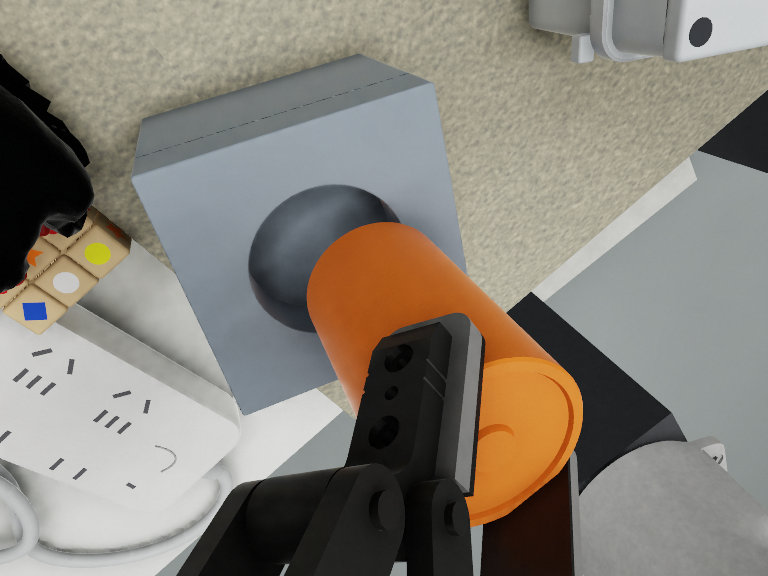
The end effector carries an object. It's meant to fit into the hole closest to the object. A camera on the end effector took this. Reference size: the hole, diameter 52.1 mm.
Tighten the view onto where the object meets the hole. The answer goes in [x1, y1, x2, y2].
[200, 140, 610, 550]
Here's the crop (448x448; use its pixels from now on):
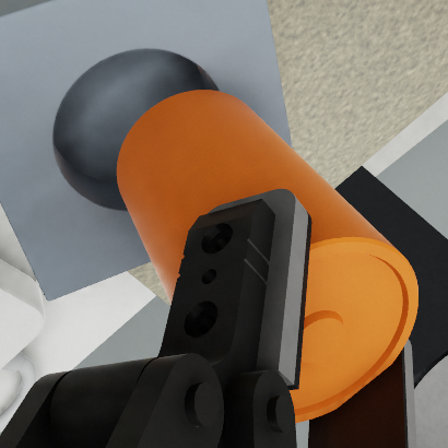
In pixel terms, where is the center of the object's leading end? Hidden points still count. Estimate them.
[193, 162]
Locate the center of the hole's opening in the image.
[143, 134]
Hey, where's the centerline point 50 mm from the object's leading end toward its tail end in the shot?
[258, 254]
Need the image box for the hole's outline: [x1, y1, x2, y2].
[53, 49, 225, 210]
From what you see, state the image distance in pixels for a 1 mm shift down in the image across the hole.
3.0
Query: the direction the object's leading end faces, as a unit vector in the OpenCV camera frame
[-0.33, -0.45, 0.83]
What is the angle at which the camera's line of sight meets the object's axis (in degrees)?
33°
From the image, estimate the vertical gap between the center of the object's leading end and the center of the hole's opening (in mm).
2.5 mm
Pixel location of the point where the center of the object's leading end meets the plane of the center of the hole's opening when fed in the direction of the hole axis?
[190, 159]
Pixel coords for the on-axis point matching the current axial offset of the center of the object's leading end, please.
[144, 138]
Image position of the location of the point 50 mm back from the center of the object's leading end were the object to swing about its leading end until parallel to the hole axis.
[254, 253]
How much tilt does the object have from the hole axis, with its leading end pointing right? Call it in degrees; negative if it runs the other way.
-1
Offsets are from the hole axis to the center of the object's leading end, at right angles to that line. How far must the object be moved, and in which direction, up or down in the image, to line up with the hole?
10.6 mm up
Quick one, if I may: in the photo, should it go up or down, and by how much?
Up, 10.6 mm
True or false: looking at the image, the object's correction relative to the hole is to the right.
False
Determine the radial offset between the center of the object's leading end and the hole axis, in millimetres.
18.2 mm
